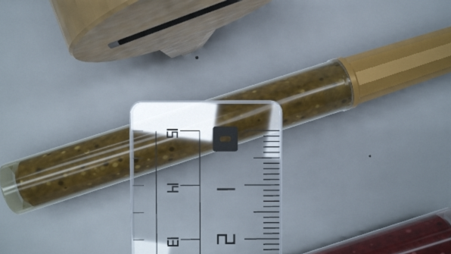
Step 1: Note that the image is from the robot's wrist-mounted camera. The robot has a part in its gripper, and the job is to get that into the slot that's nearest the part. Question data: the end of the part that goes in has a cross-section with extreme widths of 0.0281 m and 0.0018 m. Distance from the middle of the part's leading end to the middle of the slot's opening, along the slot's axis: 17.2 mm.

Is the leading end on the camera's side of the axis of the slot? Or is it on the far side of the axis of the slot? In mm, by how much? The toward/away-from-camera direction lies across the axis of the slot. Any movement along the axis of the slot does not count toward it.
Camera's side, 8.3 mm

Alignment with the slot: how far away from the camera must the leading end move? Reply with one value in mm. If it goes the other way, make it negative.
8.3

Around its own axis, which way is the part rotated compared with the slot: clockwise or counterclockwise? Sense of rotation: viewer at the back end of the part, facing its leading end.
Counterclockwise

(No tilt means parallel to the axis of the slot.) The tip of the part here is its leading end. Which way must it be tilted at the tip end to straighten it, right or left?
left

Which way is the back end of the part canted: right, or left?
It's canted left.

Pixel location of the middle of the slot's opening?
[191, 16]

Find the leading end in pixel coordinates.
[206, 100]

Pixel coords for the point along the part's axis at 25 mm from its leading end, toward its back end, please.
[206, 235]

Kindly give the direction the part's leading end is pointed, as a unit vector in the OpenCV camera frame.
[0.00, -1.00, -0.03]

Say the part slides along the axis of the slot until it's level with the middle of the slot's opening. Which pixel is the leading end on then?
[172, 12]
